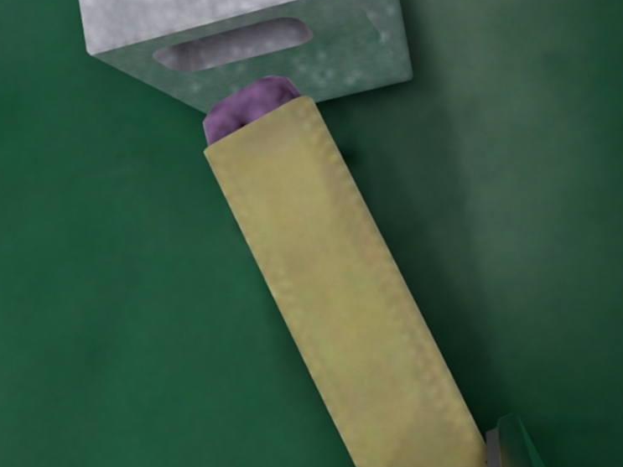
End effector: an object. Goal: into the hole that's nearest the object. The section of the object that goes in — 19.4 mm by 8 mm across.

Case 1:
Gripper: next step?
Swing the object's rear end 16 degrees left, pivoting on its leading end. Roll it 2 degrees counterclockwise, as seen from its rear end. Then slide it straight in.
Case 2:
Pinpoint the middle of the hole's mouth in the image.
(234, 46)
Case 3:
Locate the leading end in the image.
(242, 93)
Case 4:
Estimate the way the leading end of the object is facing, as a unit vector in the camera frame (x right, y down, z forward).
[-0.44, -0.89, 0.06]
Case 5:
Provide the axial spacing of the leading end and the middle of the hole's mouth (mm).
7.3
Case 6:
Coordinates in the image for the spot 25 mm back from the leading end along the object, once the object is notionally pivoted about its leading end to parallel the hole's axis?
(268, 245)
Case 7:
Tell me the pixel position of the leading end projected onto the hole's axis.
(241, 90)
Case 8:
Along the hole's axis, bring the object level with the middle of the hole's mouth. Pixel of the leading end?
(235, 49)
